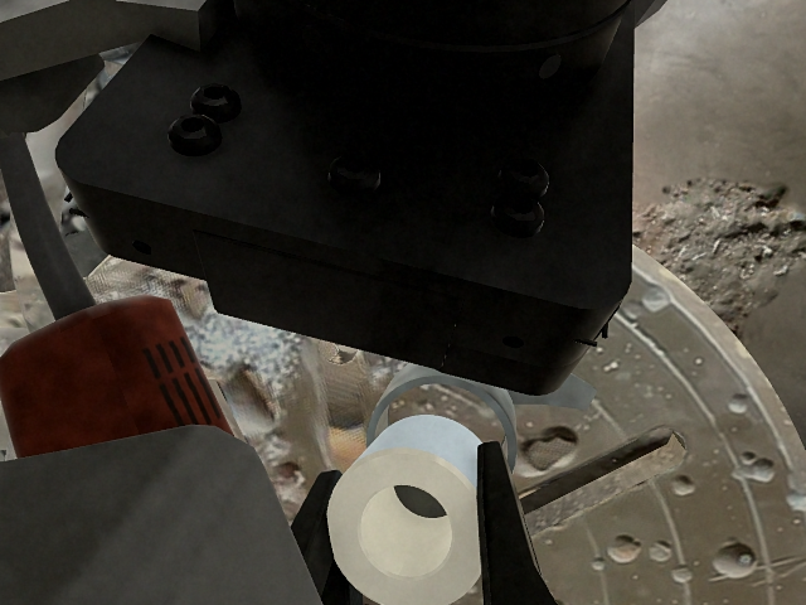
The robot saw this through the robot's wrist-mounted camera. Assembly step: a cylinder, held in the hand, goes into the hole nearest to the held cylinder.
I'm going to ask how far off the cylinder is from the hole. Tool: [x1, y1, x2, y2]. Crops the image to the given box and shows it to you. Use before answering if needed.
[250, 265, 590, 605]
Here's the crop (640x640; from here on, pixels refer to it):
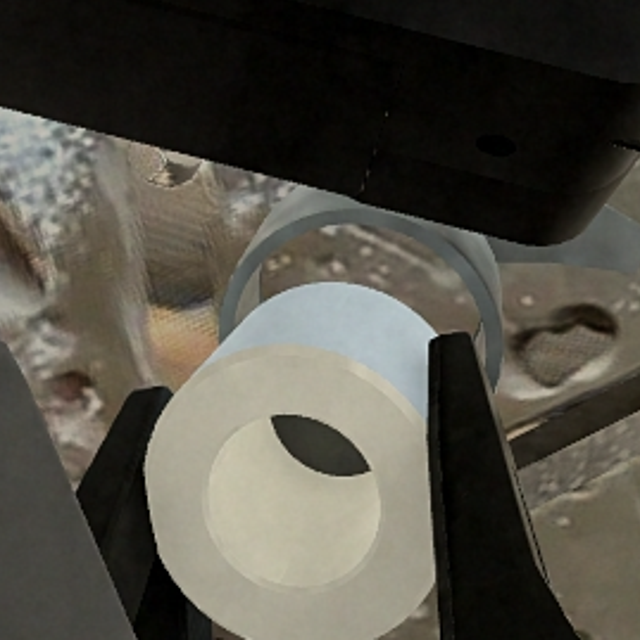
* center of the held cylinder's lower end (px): (338, 404)
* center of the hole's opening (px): (357, 345)
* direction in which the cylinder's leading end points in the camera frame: [0.20, -0.04, 0.98]
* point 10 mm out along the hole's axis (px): (349, 376)
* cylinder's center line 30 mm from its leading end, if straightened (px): (307, 527)
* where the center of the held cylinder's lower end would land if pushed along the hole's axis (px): (341, 393)
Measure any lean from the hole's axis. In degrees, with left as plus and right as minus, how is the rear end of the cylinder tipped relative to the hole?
+4°
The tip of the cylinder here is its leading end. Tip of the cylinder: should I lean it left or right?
Left.
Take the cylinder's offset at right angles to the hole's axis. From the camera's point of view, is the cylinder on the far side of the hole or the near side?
The far side
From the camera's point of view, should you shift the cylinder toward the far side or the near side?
The near side
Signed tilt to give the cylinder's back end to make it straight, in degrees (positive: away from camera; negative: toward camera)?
+6°
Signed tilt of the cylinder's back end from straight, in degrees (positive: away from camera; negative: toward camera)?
-6°
